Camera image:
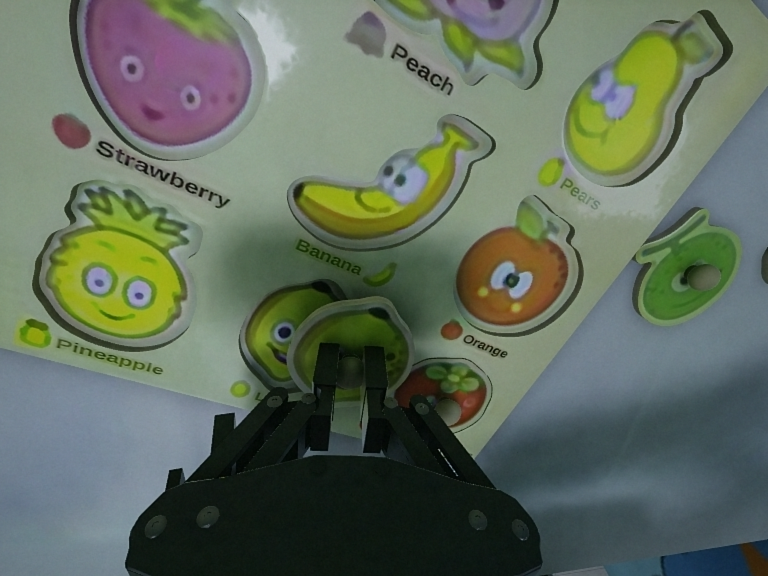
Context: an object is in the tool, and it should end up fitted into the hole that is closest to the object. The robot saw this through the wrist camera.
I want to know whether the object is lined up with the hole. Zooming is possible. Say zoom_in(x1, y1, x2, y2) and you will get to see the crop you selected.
zoom_in(190, 60, 590, 460)
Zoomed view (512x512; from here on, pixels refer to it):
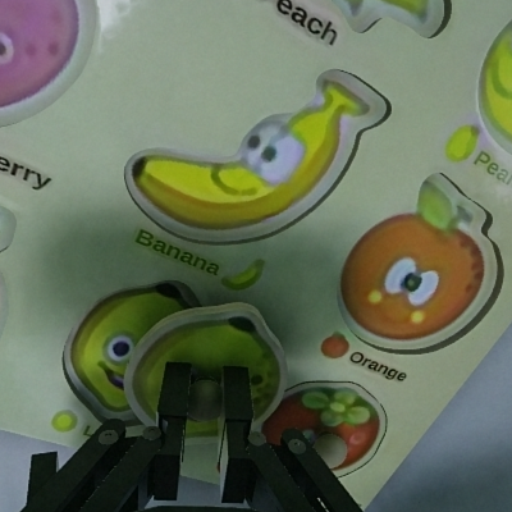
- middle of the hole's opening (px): (145, 359)
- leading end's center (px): (206, 376)
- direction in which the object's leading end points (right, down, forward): [-0.05, -0.51, 0.86]
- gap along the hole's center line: 11.2 mm
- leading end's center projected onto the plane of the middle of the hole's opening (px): (203, 356)
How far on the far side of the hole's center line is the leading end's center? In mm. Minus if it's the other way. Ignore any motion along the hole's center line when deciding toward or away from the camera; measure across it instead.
0.4
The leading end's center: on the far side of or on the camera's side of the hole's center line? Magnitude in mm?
far side, 0.4 mm
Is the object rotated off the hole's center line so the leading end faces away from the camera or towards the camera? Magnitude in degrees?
towards, 5 degrees
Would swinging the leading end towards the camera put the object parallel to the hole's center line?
no
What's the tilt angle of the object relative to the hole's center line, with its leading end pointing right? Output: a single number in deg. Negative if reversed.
6
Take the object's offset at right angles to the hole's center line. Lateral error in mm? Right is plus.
18.9 mm
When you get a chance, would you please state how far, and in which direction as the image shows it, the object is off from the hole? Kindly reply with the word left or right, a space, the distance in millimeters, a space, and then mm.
right 18.9 mm
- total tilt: 8 degrees
